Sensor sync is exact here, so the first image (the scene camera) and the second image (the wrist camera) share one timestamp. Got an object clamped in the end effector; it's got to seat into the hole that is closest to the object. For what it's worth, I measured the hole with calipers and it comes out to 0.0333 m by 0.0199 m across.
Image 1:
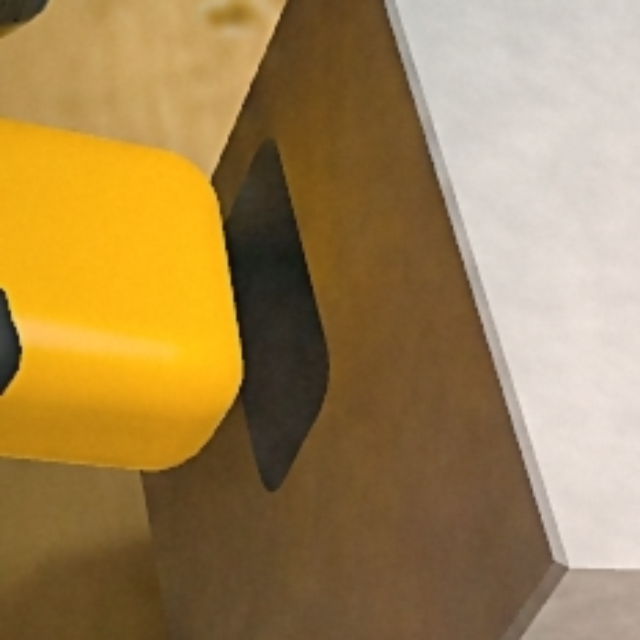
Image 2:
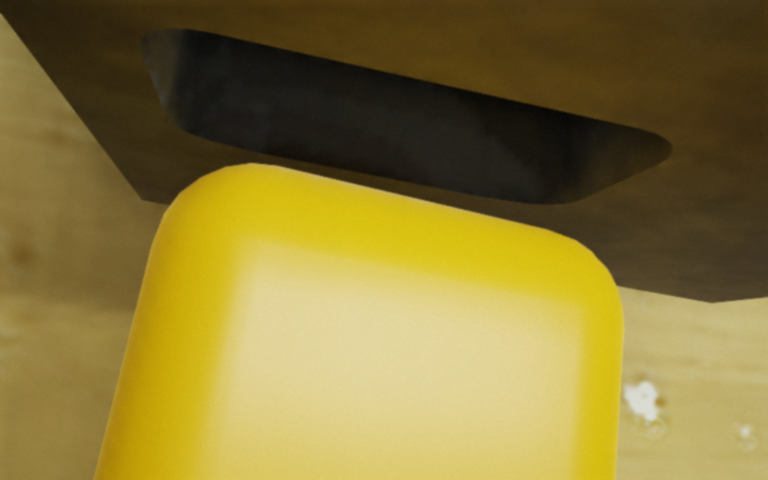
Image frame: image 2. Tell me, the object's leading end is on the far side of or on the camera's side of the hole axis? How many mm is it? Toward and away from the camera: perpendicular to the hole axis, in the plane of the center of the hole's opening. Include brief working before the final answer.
Image 2: leading end at (398, 213), hole at (398, 138)
Image 1: leading end at (214, 316), hole at (268, 313)
Let g be the gap along the axis, d the offset away from image 2's camera, and s the offset to the right in image 2
s ≈ 0.7 mm
In image 2 it looks 5.0 mm out along the axis: 0.94 g + 0.34 d = 5.0
In image 1 it looks 0.8 mm across the axis (down is positive): 0.8 d + 0.6 s = 0.8
Solving: g = 5.1 mm, d = 0.5 mm
=> Far side, 0.5 mm
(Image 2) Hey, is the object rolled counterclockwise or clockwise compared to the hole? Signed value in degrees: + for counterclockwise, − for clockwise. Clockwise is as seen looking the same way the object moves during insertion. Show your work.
Across its leading end, its midline runs from (210, 170) to (563, 251)
Matched to the hole, that would run from (210, 174) to (570, 248)
So it's rolled about 4° clockwise
=> -4
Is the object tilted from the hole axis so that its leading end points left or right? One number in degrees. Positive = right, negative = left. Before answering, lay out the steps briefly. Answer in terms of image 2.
Leading end at (398, 213)
10 mm back along its center line: (376, 357)
If it were straight, that would be at (377, 358)
The difference has a component of 0.8 px left
At about 15.15 px/mm, that's 0.8 / 15.15 = 0.1 mm
Its tail end leans asin(0.1 / 10) = 1° that way, so its leading end points right
=> 1
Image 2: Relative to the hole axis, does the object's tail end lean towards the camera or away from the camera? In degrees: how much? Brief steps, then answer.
If it were straight, the object would be seen about 76° from end-on
It's seen about 73° from end-on
Its tail end leans 76 - 73 = 3° towards the camera, so its leading end points away from the camera
=> Towards, 3°
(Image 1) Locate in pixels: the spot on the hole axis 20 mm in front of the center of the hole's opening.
(51, 292)
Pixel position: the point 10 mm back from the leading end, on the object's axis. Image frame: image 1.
(107, 301)
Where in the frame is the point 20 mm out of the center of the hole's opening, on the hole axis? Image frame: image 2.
(354, 431)
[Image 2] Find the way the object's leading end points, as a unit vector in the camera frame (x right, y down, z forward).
[0.15, -0.96, 0.25]
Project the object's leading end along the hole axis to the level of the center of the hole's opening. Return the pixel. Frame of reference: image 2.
(408, 142)
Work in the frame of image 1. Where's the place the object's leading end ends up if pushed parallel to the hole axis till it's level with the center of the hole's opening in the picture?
(269, 322)
